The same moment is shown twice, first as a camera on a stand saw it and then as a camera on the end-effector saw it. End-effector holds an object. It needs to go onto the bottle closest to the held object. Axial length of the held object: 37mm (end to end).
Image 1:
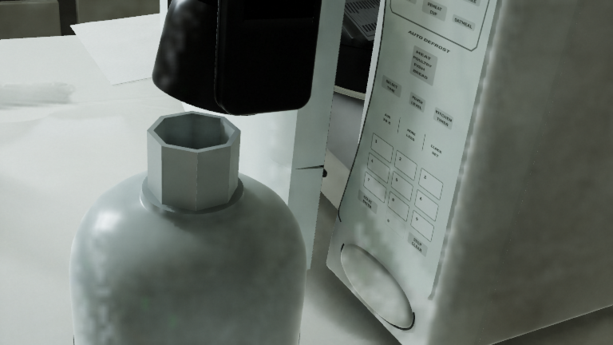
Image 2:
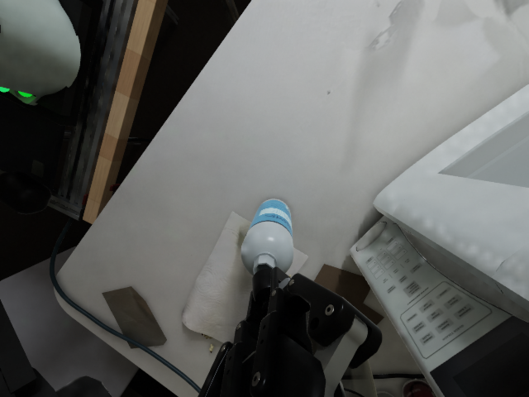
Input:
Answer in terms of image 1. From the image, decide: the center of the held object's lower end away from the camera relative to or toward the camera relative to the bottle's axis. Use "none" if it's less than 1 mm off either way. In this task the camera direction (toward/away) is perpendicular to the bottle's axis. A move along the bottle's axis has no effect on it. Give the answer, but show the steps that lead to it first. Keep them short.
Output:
Image 1: leading end at [207, 95], bottle at [194, 130]
Image 2: leading end at [265, 279], bottle at [263, 272]
Let g be the gap along the axis, d the offset away from image 1's camera, and s the offset to the right in image 1
s ≈ 2.9 mm
In image 1 it looks 8.6 mm out along the axis: 0.89 g + 0.45 d = 8.6
In image 2 it looks 3.2 mm across the axis (right is positive): 0.8 d + 0.6 s = 3.2
Solving: g = 8.7 mm, d = 1.8 mm
So: away

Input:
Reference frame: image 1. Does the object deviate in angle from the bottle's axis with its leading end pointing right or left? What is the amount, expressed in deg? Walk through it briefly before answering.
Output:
Leading end at [207, 95]
10 mm back along its center line: [218, 55]
If it were straight, that would be at [209, 55]
The difference has a component of 9.8 px right
At about 4.3 px/mm, that's 9.8 / 4.3 = 2.3 mm
Its back end leans asin(2.3 / 10) = 13° that way, so its leading end points left
So: left, 13 degrees

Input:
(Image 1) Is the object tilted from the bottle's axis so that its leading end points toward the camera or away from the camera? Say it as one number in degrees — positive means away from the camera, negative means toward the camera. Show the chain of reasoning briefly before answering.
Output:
Leading end at [207, 95]
10 mm back along its center line: [218, 55]
If it were straight, that would be at [209, 55]
The difference has a component of 1.9 px away from the camera
At about 1.5 px/mm, that's 1.9 / 1.5 = 1.3 mm
Its back end leans asin(1.3 / 10) = 7° that way, so its leading end points toward the camera
So: -7

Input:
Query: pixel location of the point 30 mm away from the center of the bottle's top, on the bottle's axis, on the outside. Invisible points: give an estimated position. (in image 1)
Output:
[197, 9]

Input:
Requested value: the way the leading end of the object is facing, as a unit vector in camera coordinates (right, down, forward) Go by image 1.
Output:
[-0.31, 0.89, 0.33]

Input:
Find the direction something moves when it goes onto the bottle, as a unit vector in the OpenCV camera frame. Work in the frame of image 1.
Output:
[-0.10, 0.87, 0.49]

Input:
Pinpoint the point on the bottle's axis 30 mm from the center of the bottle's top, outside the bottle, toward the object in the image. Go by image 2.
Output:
[260, 292]

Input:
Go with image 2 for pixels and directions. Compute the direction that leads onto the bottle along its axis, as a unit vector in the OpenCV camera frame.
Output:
[0.10, -0.23, 0.97]

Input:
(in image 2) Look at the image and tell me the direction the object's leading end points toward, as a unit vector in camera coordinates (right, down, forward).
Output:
[-0.13, -0.36, 0.92]

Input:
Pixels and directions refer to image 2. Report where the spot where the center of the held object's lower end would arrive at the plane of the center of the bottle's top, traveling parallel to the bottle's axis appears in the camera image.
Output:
[266, 274]

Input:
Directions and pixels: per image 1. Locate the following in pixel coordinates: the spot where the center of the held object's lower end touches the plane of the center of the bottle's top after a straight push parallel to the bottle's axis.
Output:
[206, 127]
